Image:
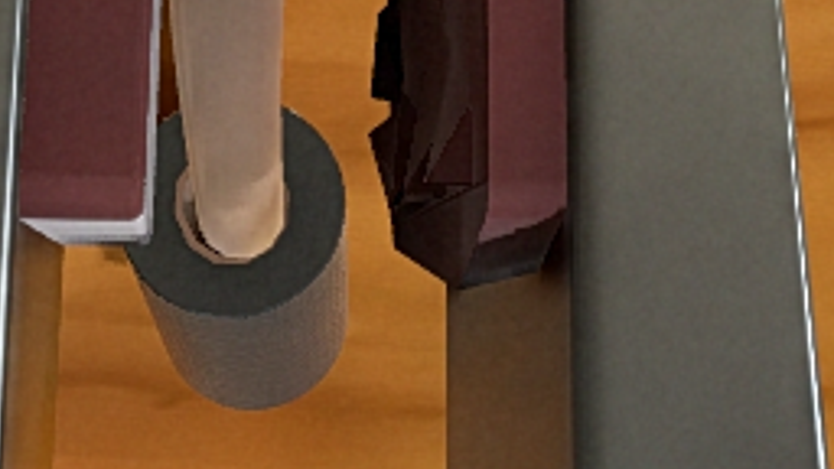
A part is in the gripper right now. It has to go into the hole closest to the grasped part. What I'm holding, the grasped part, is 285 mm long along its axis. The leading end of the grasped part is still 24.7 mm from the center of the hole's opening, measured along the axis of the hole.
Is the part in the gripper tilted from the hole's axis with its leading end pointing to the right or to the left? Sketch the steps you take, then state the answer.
Leading end at [240, 215]
50 mm back along its center line: [230, 49]
If it were straight, that would be at [205, 35]
The difference has a component of 21.6 px to the right
At about 12.92 px/mm, that's 21.6 / 12.92 = 1.7 mm
Its back end leans asin(1.7 / 50) = 2° that way, so its leading end points to the left
Answer: left

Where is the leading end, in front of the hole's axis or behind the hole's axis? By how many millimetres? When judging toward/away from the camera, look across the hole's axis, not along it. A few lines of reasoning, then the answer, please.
Leading end at [240, 215], hole at [231, 202]
Gap along the axis ≈ 24.7 mm
Pushed straight in, it lands at [252, 277]
Its miss has a component of 77.2 px toward the viewer
Scale that way ≈ 8.64 px/mm
Offset = 77.2 / 8.64 = 8.9 mm
Answer: in front, 8.9 mm

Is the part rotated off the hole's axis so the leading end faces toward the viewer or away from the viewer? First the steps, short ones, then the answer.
If it were straight, the part would be seen about 16° from end-on
It's seen about 15° from end-on
Its back end leans 16 - 15 = 1° toward the viewer, so its leading end points away from the viewer
Answer: away

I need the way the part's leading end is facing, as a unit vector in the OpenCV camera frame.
[-0.06, 0.45, 0.89]

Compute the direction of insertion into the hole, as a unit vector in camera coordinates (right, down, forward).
[-0.02, 0.47, 0.88]

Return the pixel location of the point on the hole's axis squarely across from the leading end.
[217, 133]
